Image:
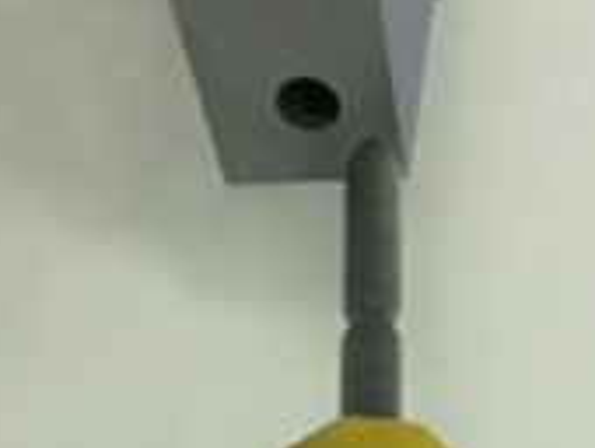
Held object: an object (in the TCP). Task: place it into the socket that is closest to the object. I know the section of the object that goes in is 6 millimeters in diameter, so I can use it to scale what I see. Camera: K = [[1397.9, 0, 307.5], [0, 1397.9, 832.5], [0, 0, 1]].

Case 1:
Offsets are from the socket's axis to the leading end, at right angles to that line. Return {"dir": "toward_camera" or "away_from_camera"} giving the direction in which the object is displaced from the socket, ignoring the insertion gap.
{"dir": "away_from_camera"}

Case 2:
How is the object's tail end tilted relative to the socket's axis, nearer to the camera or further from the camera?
nearer

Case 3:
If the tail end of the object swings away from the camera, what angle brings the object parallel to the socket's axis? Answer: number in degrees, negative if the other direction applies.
+10.5

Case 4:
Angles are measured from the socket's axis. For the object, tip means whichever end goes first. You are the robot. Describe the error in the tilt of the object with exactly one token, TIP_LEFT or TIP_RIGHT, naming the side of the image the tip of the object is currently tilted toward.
TIP_LEFT
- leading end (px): (373, 150)
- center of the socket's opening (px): (307, 104)
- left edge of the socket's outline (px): (275, 98)
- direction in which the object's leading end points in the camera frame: [0.03, -0.88, 0.48]
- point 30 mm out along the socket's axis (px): (267, 336)
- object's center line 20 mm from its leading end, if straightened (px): (350, 302)
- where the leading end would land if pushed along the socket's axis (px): (376, 129)
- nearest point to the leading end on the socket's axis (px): (304, 125)
